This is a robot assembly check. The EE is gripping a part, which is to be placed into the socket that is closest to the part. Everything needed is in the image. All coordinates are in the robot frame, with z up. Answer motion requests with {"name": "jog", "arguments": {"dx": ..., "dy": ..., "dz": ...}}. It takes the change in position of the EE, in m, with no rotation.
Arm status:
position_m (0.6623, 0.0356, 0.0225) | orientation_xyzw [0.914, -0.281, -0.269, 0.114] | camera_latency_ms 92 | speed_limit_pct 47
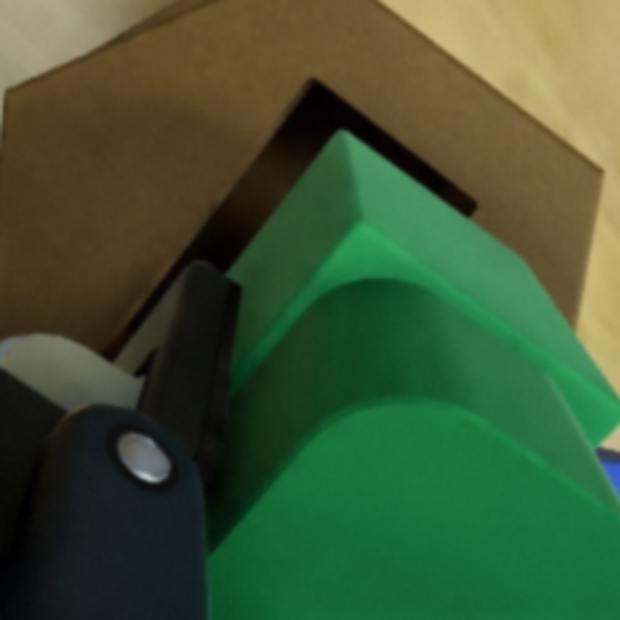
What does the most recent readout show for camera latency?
92 ms
